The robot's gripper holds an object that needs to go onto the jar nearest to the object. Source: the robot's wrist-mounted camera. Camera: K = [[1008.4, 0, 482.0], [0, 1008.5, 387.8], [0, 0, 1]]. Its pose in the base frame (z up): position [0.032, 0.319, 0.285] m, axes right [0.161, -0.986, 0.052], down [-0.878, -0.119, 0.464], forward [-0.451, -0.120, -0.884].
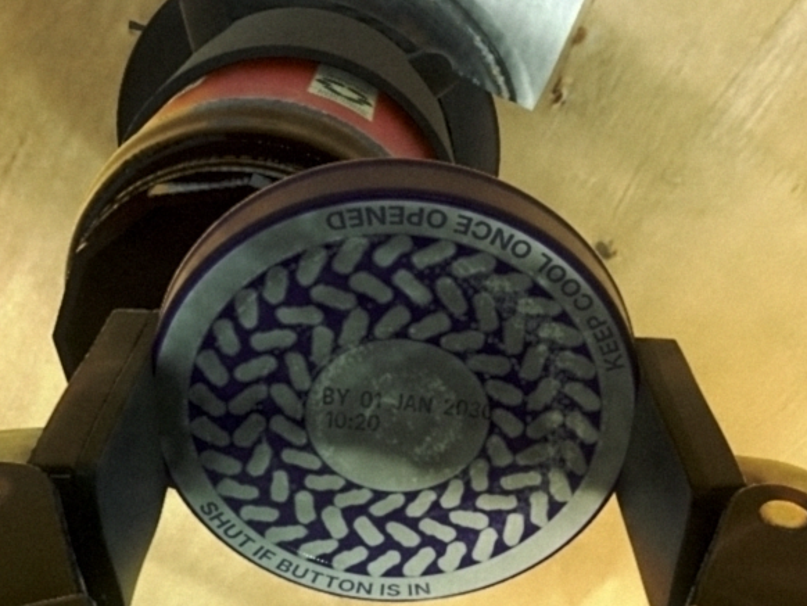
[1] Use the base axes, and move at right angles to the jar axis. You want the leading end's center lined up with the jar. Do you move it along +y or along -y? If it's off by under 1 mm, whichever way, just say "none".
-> +y

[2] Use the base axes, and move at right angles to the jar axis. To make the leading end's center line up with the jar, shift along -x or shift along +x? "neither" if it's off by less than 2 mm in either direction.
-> -x

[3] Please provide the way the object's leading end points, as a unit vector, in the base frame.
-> [0.08, 0.01, -1.00]

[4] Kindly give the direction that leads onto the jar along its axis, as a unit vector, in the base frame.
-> [0.00, 0.00, -1.00]

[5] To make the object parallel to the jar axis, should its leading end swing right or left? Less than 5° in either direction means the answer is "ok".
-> ok

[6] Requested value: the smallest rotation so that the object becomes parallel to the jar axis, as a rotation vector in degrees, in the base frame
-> [0, 5, 0]

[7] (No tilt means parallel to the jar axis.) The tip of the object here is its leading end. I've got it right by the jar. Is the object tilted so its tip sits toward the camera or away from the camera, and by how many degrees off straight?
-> Tip toward the camera, 4.6°

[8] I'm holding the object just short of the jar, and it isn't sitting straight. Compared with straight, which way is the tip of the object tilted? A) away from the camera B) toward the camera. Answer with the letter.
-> B

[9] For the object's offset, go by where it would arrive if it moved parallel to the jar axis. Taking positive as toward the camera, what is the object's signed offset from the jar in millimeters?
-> +15.4 mm

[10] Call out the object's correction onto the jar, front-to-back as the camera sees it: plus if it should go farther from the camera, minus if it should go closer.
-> +15.4 mm

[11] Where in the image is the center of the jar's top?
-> [238, 359]

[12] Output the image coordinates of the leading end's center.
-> [399, 385]

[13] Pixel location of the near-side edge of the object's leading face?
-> [460, 163]

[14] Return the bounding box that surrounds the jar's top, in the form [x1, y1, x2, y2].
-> [55, 186, 415, 506]

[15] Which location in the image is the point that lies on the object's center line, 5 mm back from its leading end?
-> [398, 405]

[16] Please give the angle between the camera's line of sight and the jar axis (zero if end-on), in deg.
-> 27.8°

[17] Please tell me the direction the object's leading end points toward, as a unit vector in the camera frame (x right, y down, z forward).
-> [-0.05, -0.53, 0.84]

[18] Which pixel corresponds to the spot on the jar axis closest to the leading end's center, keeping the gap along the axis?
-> [207, 444]

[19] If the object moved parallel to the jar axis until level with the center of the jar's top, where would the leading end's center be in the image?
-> [402, 307]

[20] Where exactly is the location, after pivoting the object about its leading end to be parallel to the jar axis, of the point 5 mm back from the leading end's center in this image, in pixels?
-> [398, 403]
